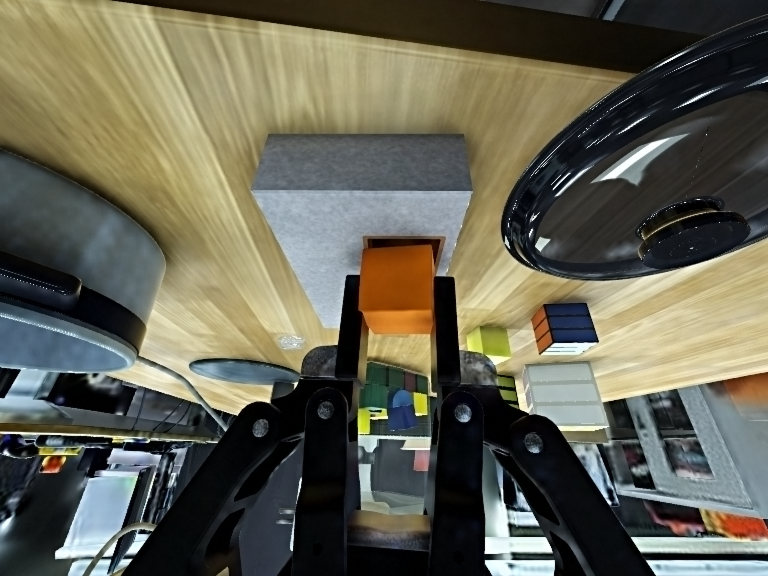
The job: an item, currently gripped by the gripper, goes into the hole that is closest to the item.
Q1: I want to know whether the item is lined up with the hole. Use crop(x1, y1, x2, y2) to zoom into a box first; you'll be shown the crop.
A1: crop(320, 200, 480, 360)
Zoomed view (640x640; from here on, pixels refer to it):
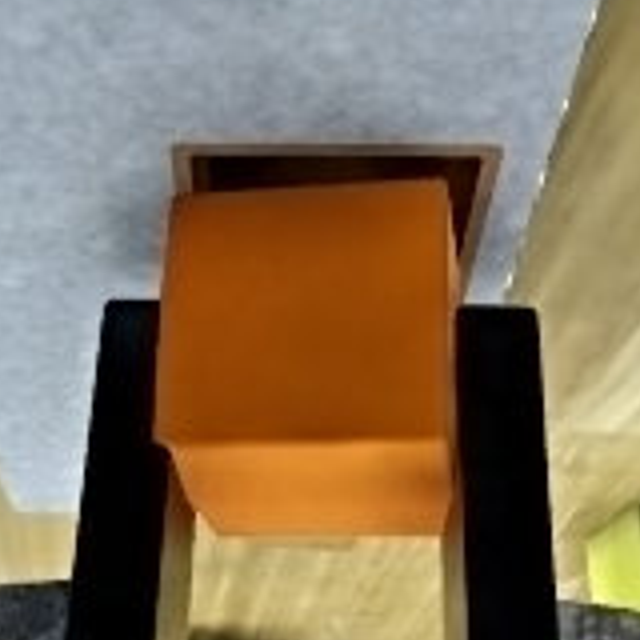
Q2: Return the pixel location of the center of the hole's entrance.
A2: (330, 238)
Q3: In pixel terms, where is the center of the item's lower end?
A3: (327, 254)
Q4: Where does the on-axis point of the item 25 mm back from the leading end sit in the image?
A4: (316, 488)
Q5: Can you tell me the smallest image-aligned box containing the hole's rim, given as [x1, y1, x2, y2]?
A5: [188, 154, 483, 308]
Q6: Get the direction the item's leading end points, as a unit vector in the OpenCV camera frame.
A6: [0.06, -0.90, 0.43]
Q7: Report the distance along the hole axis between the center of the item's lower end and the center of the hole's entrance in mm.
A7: 2.0 mm
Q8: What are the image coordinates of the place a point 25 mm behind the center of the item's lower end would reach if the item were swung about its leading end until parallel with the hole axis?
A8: (328, 484)
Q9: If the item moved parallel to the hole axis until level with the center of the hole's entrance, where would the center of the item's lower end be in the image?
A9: (327, 238)
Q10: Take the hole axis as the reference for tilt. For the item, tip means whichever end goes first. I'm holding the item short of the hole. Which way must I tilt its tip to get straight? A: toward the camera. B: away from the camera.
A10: B
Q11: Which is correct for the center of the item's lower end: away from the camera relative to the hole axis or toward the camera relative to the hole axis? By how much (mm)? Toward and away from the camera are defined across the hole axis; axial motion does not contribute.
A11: toward, 0.1 mm
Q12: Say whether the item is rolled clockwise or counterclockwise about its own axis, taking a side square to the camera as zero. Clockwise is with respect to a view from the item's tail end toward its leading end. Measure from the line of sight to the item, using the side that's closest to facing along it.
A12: counterclockwise
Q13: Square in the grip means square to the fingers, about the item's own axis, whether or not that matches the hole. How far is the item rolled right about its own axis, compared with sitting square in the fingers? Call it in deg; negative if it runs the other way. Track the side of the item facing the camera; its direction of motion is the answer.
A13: -9
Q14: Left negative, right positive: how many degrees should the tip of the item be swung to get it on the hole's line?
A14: -2°
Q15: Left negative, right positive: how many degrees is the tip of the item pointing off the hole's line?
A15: 2°
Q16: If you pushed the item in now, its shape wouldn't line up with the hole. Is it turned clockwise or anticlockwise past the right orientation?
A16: It's turned anticlockwise past it.
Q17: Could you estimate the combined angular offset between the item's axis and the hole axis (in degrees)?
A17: 4°
